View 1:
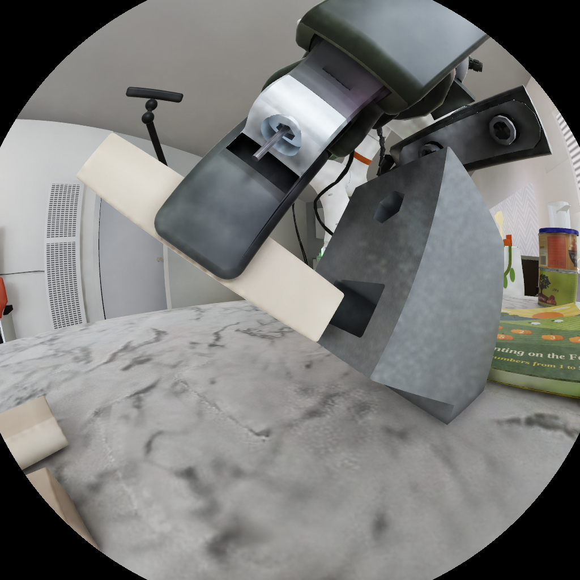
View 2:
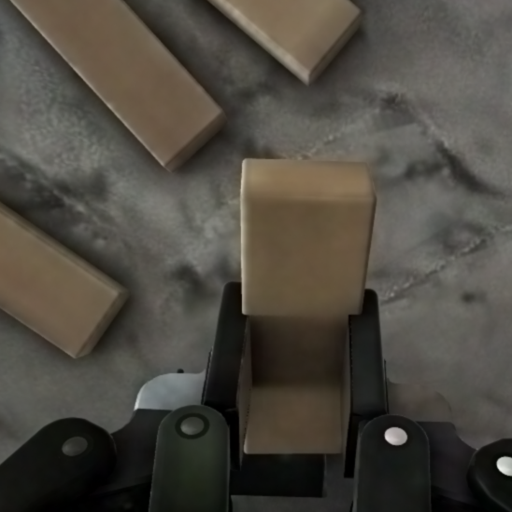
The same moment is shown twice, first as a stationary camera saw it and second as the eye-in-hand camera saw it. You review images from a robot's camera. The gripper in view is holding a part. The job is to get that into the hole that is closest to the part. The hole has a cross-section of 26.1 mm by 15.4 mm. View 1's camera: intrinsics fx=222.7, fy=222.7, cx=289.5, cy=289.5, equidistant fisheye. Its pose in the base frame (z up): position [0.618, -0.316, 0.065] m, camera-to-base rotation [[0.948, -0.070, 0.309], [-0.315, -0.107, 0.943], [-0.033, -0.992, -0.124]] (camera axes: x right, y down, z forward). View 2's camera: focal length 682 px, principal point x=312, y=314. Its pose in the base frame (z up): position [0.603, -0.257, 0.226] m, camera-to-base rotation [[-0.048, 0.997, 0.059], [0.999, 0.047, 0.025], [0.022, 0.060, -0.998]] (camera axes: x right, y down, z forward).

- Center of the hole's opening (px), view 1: x=346, y=303
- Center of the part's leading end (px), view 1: x=311, y=311
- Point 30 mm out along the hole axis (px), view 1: x=260, y=253
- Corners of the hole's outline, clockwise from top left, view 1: x=336, y=279, x=385, y=284, x=361, y=338, x=316, y=317
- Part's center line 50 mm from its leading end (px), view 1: x=167, y=213
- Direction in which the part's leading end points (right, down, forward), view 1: [0.78, 0.54, 0.32]
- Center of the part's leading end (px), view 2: x=293, y=432
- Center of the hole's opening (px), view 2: x=276, y=473
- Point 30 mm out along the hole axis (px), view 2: x=279, y=384
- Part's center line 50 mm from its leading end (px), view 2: x=301, y=281
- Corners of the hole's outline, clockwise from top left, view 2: x=228, y=449, x=325, y=452, x=327, y=497, x=222, y=494
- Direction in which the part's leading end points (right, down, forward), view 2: [-0.06, 0.76, 0.65]
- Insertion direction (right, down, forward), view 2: [-0.05, 0.82, 0.56]
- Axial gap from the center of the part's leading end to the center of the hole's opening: 7.6 mm
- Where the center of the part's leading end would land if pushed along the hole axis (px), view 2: x=291, y=453
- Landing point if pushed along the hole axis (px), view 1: x=330, y=321
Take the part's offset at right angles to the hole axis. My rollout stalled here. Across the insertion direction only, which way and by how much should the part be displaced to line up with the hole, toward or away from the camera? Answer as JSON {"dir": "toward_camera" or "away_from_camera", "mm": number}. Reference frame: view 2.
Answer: {"dir": "toward_camera", "mm": 7.1}
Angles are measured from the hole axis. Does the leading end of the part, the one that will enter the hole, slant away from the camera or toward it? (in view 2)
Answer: away
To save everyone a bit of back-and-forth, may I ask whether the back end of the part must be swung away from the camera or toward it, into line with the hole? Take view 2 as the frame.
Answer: Away
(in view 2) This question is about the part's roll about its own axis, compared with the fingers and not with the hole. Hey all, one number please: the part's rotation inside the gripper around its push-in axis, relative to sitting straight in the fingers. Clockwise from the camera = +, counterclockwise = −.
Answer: -4°
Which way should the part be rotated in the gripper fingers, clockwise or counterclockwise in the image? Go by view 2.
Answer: Clockwise
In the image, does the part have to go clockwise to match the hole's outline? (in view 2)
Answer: Yes.
